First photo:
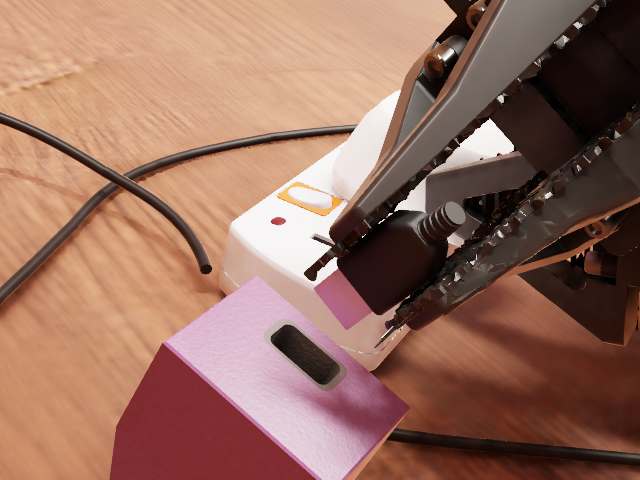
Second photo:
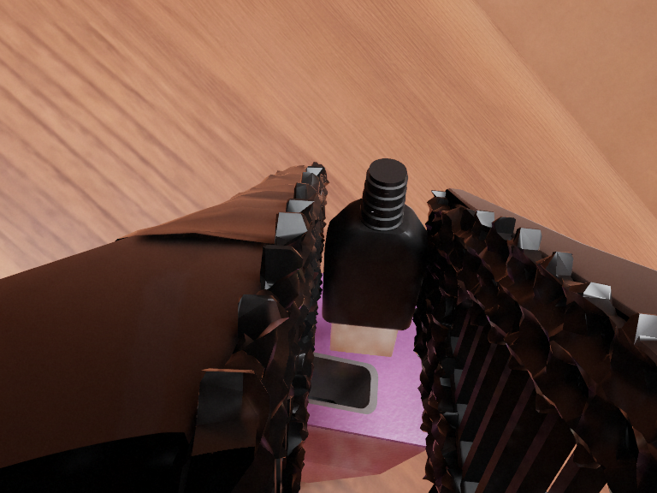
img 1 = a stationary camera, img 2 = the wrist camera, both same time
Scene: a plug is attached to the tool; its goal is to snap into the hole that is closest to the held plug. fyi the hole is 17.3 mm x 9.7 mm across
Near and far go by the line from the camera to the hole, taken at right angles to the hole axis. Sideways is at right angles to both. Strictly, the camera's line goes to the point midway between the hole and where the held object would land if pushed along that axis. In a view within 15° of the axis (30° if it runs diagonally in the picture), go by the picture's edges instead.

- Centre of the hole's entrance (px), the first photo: [305, 354]
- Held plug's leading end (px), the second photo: [361, 343]

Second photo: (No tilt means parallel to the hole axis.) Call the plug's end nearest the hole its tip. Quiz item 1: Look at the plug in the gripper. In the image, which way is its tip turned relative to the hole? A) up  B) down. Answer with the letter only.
B

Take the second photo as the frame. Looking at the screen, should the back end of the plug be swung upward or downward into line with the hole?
downward
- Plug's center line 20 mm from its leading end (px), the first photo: [387, 265]

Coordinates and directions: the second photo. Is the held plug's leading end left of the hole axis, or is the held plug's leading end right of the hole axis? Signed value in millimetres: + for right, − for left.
0.5

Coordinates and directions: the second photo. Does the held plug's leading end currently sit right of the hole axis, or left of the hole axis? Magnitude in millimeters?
0.5 mm right
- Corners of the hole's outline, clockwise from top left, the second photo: [298, 352], [371, 368], [369, 410], [292, 395]

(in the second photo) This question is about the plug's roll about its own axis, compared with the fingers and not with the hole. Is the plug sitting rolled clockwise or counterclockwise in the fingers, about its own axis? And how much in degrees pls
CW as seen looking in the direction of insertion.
2 deg clockwise
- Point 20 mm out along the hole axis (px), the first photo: [343, 297]
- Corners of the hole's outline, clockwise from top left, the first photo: [266, 339], [288, 321], [343, 368], [323, 388]
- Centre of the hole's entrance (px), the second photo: [333, 381]
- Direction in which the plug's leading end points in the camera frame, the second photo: [-0.03, 0.67, 0.75]
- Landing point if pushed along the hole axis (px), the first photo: [301, 356]
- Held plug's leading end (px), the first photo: [335, 305]

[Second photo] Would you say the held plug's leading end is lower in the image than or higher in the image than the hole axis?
Higher

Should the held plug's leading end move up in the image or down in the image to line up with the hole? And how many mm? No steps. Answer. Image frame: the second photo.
1.5 mm down
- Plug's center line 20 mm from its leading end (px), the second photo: [371, 279]
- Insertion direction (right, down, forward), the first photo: [-0.43, 0.68, 0.59]
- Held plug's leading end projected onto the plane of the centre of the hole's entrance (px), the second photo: [335, 375]

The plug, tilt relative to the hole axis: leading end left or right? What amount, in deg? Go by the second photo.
13 deg right

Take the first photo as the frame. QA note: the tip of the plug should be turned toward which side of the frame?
Right

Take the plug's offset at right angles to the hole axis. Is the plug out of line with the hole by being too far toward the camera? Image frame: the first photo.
Yes

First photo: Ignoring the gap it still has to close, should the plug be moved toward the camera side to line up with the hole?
No
